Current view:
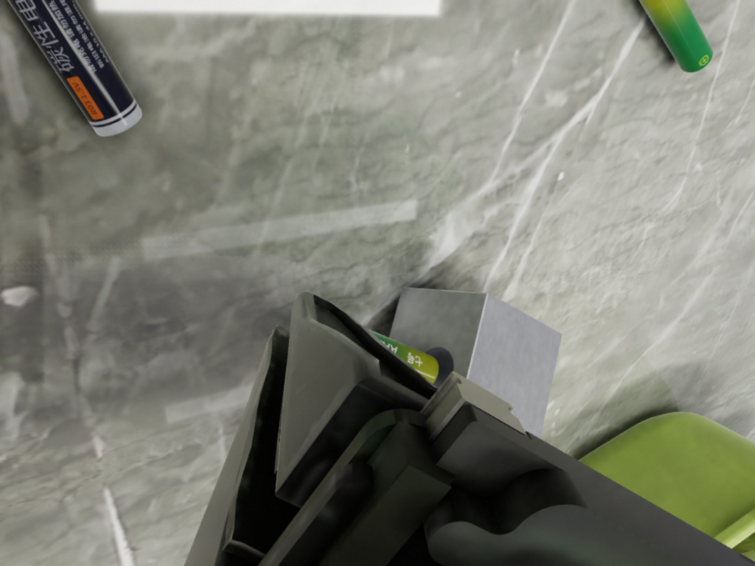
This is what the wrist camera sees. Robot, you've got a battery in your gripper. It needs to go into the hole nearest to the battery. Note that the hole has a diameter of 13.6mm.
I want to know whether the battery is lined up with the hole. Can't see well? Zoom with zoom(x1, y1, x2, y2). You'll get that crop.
zoom(380, 310, 480, 410)
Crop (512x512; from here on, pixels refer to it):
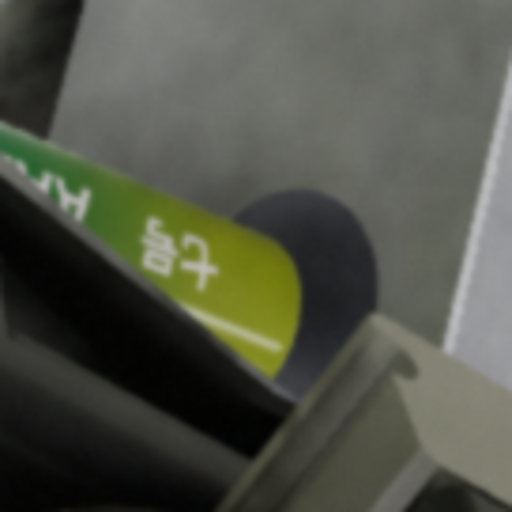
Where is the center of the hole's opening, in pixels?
[282, 303]
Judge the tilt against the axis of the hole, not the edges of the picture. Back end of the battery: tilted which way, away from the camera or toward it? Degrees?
Away from the camera, 9°
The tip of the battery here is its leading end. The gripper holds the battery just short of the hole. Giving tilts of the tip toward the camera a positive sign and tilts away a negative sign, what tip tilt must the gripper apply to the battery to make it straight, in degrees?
-9°
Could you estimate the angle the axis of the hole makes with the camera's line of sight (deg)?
40°
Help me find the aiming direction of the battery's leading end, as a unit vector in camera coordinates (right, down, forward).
[0.76, 0.37, 0.54]
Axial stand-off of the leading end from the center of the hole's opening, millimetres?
3 mm
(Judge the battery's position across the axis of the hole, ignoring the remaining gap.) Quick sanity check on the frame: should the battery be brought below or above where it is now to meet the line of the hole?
Above
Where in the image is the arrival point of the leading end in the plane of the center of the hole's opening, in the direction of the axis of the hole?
[271, 333]
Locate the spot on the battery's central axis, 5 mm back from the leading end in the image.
[179, 297]
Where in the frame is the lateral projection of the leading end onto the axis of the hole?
[254, 293]
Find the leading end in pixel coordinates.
[242, 323]
